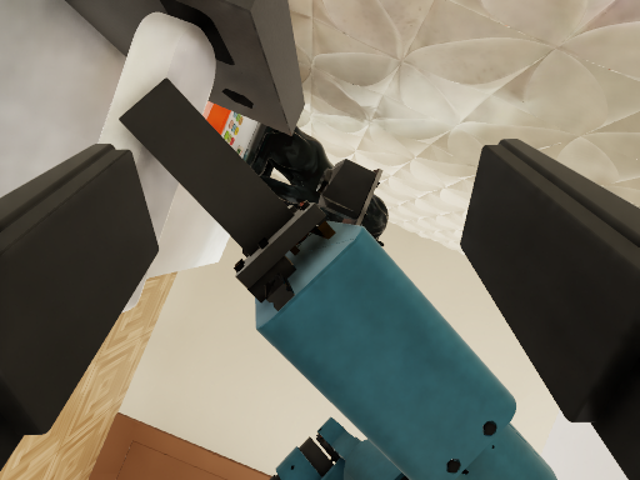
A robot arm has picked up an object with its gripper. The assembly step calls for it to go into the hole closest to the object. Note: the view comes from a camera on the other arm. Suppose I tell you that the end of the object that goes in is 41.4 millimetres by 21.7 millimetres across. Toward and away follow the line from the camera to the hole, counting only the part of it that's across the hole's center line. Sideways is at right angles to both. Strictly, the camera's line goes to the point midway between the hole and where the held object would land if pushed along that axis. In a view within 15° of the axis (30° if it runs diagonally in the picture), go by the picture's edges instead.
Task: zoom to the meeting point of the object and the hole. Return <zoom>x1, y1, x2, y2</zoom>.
<zoom>0, 0, 280, 280</zoom>
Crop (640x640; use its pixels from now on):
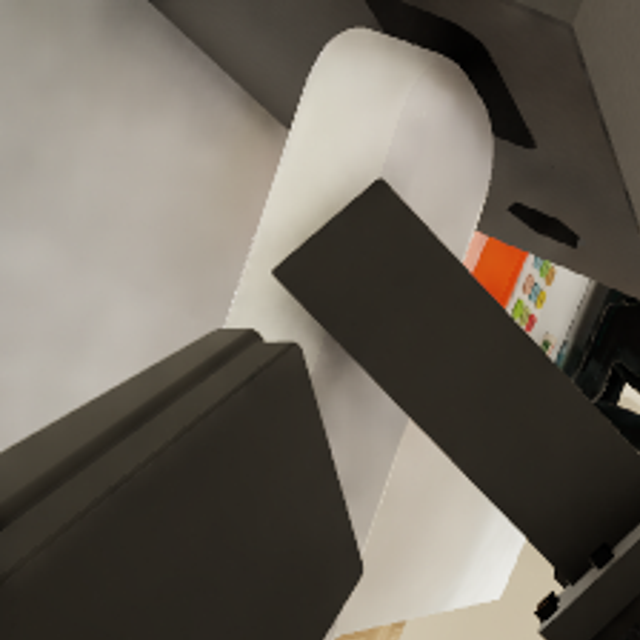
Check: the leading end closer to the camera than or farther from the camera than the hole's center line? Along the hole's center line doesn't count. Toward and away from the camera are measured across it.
closer
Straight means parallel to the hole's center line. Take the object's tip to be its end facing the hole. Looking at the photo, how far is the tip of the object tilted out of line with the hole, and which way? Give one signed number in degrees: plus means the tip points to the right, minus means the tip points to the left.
-4°
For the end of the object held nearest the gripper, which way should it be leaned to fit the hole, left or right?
left
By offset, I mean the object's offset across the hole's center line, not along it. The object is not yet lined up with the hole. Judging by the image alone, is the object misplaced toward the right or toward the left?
Toward the left
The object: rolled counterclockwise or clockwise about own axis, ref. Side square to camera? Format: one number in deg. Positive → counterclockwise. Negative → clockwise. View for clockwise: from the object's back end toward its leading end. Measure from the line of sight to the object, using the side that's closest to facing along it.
+27
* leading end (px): [432, 67]
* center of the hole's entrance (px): [456, 78]
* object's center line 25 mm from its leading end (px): [390, 192]
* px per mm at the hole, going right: 5.7
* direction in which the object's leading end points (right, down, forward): [0.33, -0.94, -0.03]
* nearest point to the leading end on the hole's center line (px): [450, 91]
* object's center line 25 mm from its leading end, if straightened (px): [381, 187]
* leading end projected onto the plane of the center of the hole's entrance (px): [439, 53]
